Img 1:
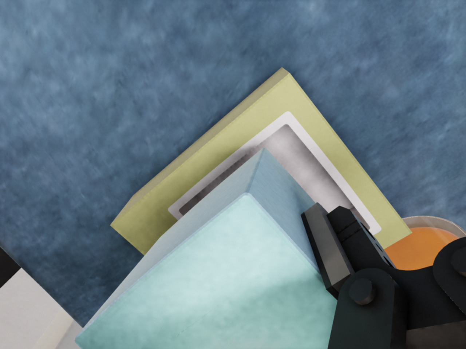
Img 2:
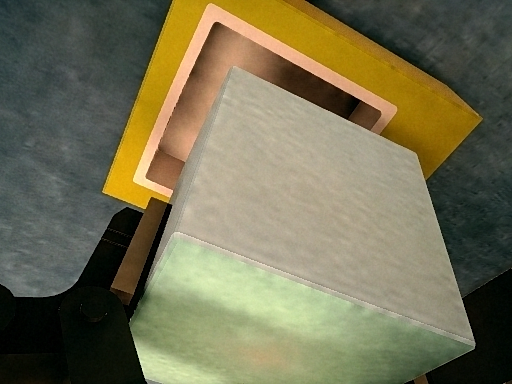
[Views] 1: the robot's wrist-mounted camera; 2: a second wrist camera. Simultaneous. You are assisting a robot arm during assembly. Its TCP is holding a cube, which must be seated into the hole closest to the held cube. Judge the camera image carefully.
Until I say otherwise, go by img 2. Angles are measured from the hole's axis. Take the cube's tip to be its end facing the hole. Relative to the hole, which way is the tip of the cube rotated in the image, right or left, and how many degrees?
Right, 5 degrees
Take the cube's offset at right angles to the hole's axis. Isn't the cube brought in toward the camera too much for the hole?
No
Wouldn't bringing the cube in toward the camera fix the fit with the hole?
Yes
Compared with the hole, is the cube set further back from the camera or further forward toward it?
Further back
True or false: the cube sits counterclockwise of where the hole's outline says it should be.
True.
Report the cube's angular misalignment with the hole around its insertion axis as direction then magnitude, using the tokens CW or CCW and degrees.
CCW 2
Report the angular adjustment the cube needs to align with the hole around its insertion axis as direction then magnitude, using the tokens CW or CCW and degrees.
CW 2
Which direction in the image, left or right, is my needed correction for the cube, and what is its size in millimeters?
Left, 8.8 mm
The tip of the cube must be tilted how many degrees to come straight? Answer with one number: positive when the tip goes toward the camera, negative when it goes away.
-8°
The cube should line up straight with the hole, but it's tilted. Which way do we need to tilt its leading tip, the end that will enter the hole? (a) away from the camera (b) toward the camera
a
